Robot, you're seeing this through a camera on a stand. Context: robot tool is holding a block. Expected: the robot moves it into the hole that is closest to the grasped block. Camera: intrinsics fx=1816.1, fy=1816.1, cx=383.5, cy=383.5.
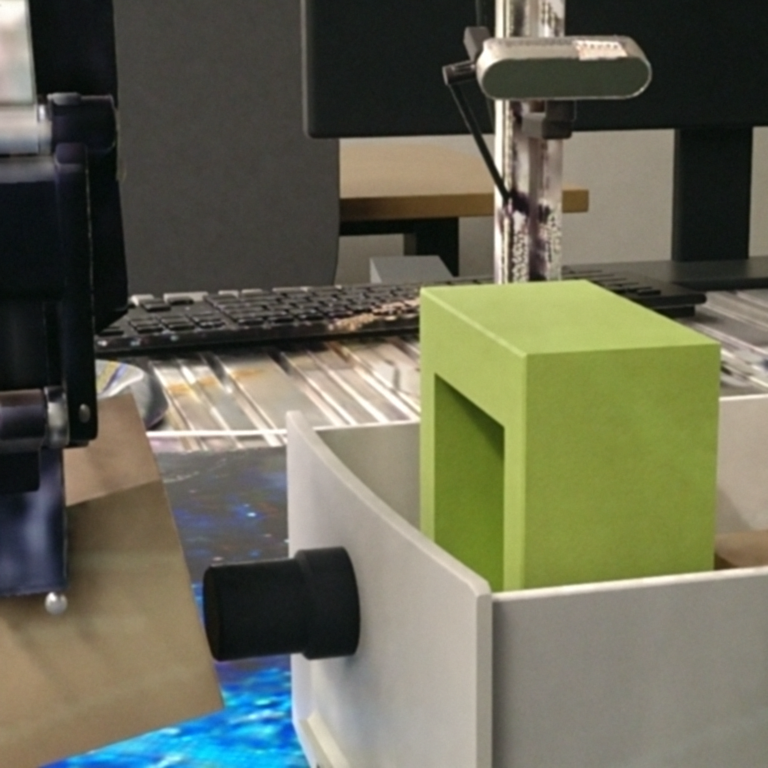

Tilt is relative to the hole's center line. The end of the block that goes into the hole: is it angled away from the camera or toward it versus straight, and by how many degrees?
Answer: Toward the camera, 5.2°
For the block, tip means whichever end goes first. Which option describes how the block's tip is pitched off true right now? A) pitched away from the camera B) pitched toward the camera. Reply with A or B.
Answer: B
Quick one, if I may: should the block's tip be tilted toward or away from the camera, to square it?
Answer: Away
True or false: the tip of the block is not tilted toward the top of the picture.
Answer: False
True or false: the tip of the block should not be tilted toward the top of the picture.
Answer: True
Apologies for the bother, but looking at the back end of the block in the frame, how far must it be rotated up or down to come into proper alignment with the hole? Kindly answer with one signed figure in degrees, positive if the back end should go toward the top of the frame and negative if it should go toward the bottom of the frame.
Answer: +12.1°
